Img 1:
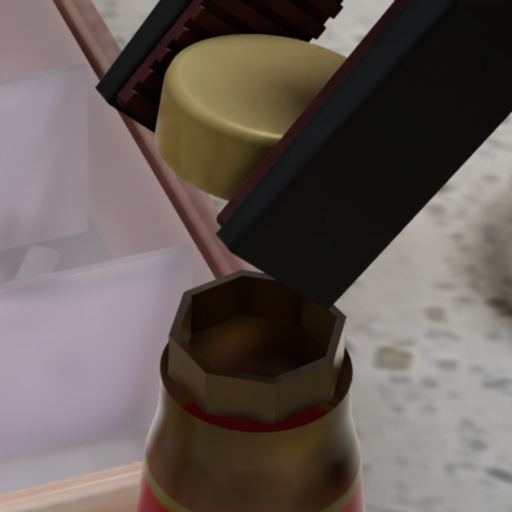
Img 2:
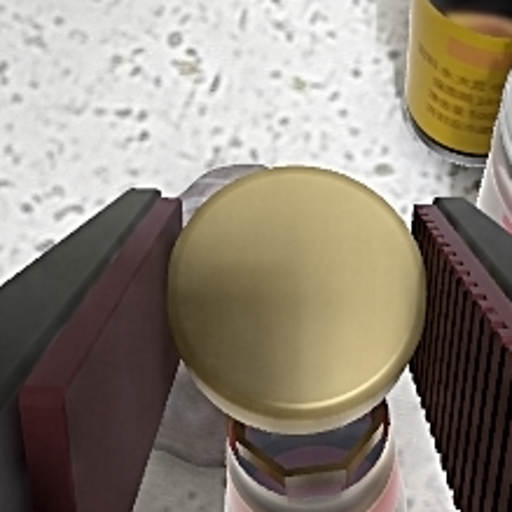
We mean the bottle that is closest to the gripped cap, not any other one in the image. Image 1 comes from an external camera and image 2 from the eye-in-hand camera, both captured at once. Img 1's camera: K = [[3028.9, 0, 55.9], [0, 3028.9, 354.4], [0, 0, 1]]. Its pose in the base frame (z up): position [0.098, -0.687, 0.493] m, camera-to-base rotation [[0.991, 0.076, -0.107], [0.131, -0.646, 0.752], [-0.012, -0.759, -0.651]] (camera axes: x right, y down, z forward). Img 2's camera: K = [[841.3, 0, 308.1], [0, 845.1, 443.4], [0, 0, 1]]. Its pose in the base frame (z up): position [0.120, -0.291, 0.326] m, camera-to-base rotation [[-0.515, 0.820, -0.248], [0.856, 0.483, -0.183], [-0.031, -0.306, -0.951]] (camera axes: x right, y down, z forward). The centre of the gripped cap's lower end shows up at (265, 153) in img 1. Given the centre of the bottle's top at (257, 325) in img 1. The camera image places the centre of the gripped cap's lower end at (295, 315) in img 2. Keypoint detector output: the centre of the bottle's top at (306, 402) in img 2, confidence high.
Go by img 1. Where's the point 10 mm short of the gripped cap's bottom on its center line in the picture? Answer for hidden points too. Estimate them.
(275, 95)
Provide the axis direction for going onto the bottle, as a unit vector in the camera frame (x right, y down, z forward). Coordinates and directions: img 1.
[0.01, 0.76, 0.65]
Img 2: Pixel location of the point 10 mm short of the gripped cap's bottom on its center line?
(297, 291)
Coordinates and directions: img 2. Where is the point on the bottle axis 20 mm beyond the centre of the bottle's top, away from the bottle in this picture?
(301, 356)
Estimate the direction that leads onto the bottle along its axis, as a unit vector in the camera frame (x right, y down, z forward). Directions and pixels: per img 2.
[0.03, 0.31, 0.95]
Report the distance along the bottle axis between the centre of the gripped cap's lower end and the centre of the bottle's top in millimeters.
33.7 mm
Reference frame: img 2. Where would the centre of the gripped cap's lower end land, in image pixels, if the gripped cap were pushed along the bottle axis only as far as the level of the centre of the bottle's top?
(304, 401)
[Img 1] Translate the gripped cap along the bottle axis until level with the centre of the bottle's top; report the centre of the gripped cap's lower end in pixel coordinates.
(258, 326)
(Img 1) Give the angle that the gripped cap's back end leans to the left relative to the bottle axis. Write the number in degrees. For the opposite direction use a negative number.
-7
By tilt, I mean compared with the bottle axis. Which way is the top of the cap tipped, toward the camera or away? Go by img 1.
away
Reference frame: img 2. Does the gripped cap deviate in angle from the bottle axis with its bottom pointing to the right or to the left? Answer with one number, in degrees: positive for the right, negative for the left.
-3
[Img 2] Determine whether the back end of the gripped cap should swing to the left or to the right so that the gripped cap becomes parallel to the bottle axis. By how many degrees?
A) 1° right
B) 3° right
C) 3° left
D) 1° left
C
